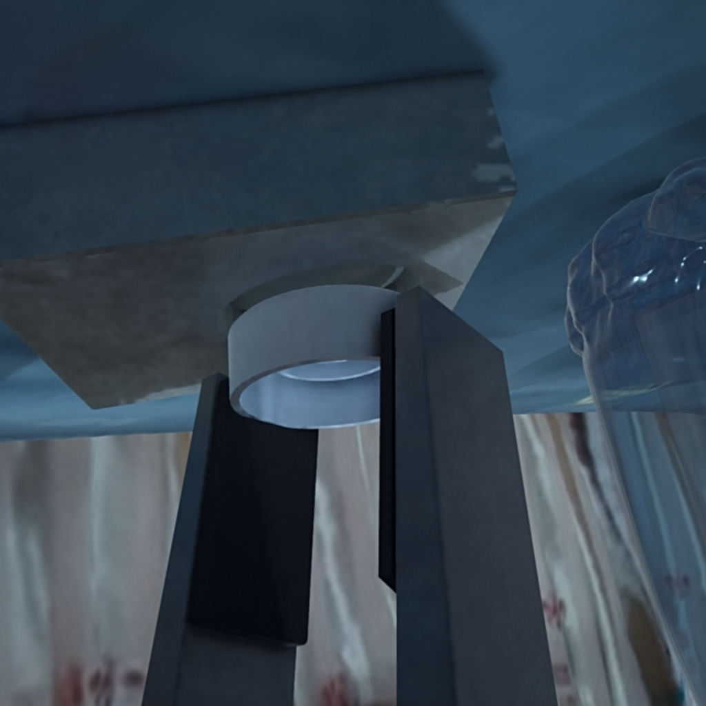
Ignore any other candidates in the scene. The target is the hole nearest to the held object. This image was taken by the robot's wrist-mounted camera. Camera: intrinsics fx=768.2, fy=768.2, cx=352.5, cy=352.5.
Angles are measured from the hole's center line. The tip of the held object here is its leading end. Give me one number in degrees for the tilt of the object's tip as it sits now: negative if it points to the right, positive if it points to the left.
-6°

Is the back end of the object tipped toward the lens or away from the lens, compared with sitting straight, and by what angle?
Toward the lens, 5°
